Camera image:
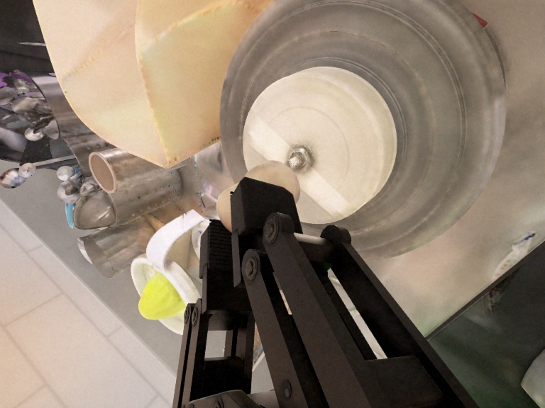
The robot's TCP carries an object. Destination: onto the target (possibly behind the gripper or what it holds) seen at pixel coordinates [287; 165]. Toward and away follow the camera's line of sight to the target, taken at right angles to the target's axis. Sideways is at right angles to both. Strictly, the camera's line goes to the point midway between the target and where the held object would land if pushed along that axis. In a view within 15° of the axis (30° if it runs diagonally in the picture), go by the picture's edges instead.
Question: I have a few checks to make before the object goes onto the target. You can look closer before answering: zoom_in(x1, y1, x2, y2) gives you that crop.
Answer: zoom_in(210, 120, 330, 240)
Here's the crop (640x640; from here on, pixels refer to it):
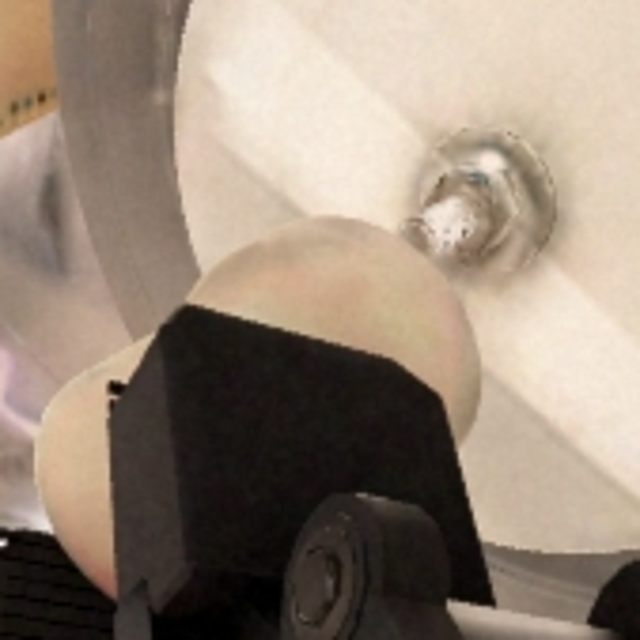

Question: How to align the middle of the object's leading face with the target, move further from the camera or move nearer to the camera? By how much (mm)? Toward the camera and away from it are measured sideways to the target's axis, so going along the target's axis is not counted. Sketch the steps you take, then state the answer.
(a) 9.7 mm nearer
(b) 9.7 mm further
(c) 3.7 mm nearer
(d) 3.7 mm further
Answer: Leading end at [352, 353], target at [412, 243]
Gap along the axis ≈ 29.2 mm
Pushed straight on, it lands at [517, 246]
Its miss has a component of 88.6 px nearer to the camera
Scale that way ≈ 9.18 px/mm
Offset = 88.6 / 9.18 = 9.7 mm
Answer: b

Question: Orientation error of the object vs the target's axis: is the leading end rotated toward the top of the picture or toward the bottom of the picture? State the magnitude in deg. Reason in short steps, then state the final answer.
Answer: Leading end at [352, 353]
10 mm back along its center line: [282, 404]
If it were straight, that would be at [278, 401]
The difference has a component of 4.3 px toward the bottom of the picture
At about 14.17 px/mm, that's 4.3 / 14.17 = 0.3 mm
Its tail end leans asin(0.3 / 10) = 2° that way, so its leading end points toward the top of the picture
Answer: Up, 2°

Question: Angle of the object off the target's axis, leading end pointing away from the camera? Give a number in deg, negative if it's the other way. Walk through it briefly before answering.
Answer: Leading end at [352, 353]
10 mm back along its center line: [282, 404]
If it were straight, that would be at [278, 401]
The difference has a component of 1.4 px nearer to the camera
At about 10.63 px/mm, that's 1.4 / 10.63 = 0.1 mm
Its tail end leans asin(0.1 / 10) = 1° that way, so its leading end points further from the camera
Answer: 1
